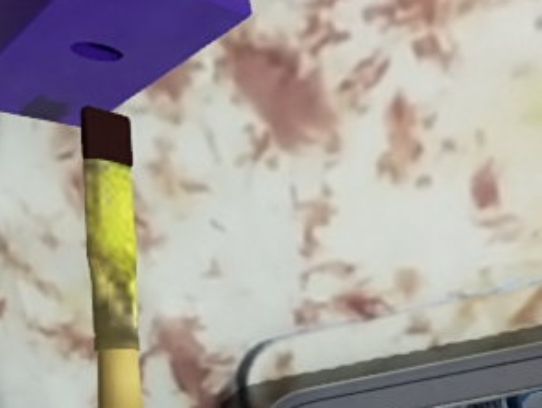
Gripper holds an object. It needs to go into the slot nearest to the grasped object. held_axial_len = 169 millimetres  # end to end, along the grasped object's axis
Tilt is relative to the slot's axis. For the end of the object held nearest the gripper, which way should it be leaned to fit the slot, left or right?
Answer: right
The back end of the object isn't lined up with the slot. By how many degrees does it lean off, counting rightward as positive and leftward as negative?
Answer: -3.7°
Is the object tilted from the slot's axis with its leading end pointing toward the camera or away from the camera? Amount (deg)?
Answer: away, 1.1 deg
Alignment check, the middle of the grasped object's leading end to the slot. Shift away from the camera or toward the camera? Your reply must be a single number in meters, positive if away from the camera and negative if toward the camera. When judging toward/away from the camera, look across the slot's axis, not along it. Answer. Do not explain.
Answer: +0.002
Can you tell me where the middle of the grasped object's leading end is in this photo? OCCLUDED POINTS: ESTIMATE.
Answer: x=105, y=112
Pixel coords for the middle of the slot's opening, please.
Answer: x=96, y=52
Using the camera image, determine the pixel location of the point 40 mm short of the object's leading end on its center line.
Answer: x=116, y=344
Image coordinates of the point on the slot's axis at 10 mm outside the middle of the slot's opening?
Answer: x=102, y=101
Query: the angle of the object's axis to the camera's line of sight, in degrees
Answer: 63.8 deg
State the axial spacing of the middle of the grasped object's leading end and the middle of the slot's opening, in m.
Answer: 0.013 m
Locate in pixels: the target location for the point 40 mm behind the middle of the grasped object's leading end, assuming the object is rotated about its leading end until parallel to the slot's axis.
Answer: x=133, y=344
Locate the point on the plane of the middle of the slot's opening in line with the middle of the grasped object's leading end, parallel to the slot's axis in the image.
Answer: x=97, y=47
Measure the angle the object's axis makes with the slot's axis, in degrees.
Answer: 3.9 deg
